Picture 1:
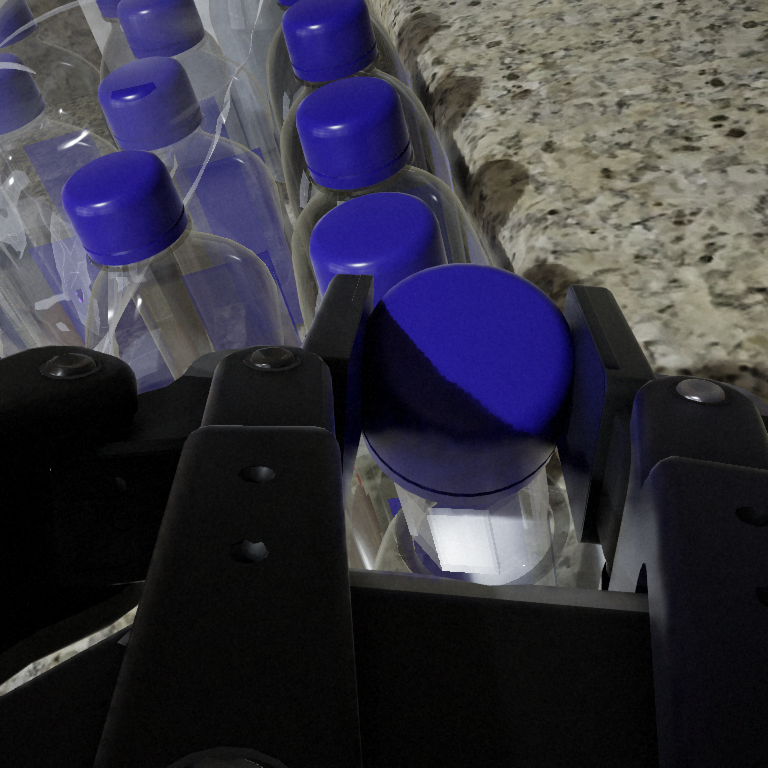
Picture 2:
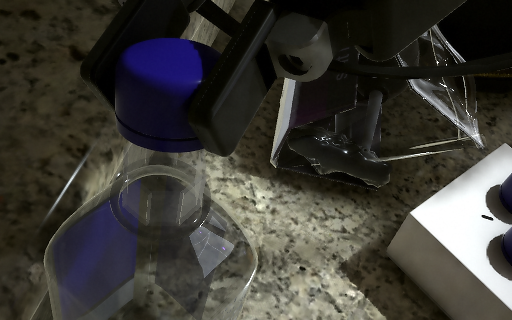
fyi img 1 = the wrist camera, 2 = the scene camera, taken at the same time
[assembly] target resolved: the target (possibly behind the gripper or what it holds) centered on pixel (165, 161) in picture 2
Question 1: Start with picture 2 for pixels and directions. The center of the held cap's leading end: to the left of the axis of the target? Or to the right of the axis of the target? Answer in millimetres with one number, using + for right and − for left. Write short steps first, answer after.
Leading end at [172, 122], target at [165, 161]
Gap along the axis ≈ 14.0 mm
Pushed straight on, it lands at [168, 154]
Its miss has a component of 2.8 px right
Scale that way ≈ 3.44 px/mm
Offset = 2.8 / 3.44 = 0.8 mm
=> 0.8

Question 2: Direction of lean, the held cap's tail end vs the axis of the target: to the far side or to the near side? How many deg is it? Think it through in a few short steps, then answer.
If it were straight, the held cap would be seen about 42° from end-on
It's seen about 60° from end-on
Its tail end leans 60 - 42 = 18° to the far side, so its leading end points to the near side
=> Far side, 18 degrees

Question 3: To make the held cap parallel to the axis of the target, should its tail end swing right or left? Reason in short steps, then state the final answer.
Leading end at [172, 122]
20 mm back along its center line: [175, 56]
If it were straight, that would be at [178, 70]
The difference has a component of 5.0 px left
At about 3.94 px/mm, that's 5.0 / 3.94 = 1.3 mm
Its tail end leans asin(1.3 / 20) = 4° that way, so its leading end points right
=> Right

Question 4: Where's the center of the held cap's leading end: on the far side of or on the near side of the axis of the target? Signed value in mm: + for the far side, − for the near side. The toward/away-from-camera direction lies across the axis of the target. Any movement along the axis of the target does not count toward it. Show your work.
Picture 2: leading end at [172, 122], target at [165, 161]
Picture 1: leading end at [459, 413], target at [467, 458]
Let g be the gap along the axis, d the offset away from picture 2's camera, and s the offset to the right in picture 2
s ≈ 0.8 mm
In picture 2 it looks 10.8 mm out along the axis: 0.62 g + 0.79 d = 10.8
In picture 1 it looks 6.9 mm out along the axis: 0.65 g - 0.71 d - 0.27 s = 6.9
Solving: g = 13.9 mm, d = 2.7 mm
=> 2.7

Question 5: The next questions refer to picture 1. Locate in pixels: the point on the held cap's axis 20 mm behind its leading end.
[469, 339]

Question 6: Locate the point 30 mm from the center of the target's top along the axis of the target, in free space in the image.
[438, 323]

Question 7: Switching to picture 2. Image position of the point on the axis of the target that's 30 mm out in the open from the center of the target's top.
[173, 88]

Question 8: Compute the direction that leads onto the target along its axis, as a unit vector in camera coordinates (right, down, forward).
[-0.18, 0.62, 0.77]

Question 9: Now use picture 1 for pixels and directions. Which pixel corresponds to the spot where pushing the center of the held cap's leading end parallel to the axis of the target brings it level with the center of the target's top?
[471, 470]

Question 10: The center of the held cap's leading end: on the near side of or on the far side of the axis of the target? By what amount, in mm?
Near side, 2.9 mm

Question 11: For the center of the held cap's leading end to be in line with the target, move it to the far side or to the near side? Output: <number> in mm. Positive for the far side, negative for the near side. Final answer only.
2.9
